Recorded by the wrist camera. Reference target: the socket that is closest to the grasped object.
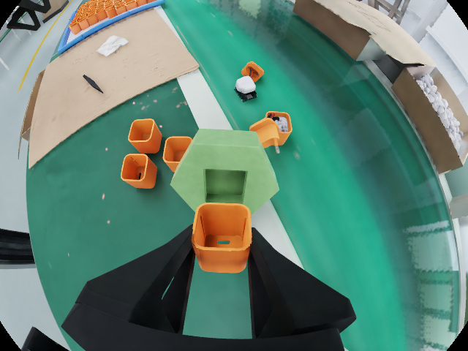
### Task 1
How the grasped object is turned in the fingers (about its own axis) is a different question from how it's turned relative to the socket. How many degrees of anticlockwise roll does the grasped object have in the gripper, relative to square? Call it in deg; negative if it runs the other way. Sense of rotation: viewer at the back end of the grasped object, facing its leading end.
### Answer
2

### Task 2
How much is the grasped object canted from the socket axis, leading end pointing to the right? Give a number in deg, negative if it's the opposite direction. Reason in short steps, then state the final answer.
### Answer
Leading end at (223, 219)
30 mm back along its center line: (221, 260)
If it were straight, that would be at (222, 260)
The difference has a component of 0.8 px to the left
At about 1.75 px/mm, that's 0.8 / 1.75 = 0.5 mm
Its back end leans asin(0.5 / 30) = 1° that way, so its leading end points to the right
So: 1

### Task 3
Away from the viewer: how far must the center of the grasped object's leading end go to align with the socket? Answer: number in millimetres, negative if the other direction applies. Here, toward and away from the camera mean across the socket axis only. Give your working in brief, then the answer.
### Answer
Leading end at (223, 219), socket at (224, 188)
Gap along the axis ≈ 33.8 mm
Pushed straight in, it lands at (225, 186)
Its miss has a component of 1.7 px toward the viewer
Scale that way ≈ 0.93 px/mm
Offset = 1.7 / 0.93 = 1.8 mm
So: 1.8
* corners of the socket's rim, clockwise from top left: (203, 168), (247, 170), (243, 204), (204, 202)
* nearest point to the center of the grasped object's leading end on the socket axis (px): (223, 221)
